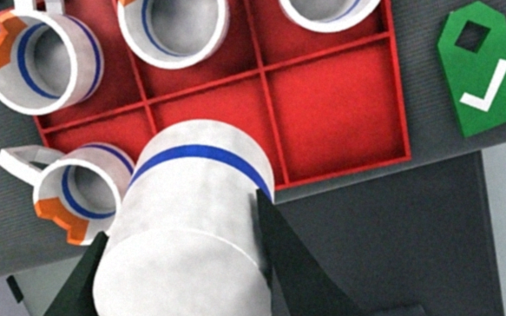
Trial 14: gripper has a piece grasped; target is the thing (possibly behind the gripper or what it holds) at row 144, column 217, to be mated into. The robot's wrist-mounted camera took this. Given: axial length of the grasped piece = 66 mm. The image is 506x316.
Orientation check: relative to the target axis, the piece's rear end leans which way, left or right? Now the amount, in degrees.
Right, 1°
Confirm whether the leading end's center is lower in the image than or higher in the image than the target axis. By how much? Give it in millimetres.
Higher, 13.9 mm
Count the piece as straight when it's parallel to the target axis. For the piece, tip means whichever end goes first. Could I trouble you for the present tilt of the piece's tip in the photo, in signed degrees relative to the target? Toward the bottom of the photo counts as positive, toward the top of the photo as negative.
-8°
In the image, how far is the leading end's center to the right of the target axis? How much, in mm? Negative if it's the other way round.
4.6
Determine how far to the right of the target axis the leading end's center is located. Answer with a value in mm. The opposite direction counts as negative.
4.6
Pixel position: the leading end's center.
(203, 186)
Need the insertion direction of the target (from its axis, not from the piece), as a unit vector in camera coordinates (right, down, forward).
[0.12, -0.34, 0.93]
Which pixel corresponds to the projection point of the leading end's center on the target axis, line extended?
(191, 221)
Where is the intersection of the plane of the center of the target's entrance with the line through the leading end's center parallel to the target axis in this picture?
(224, 123)
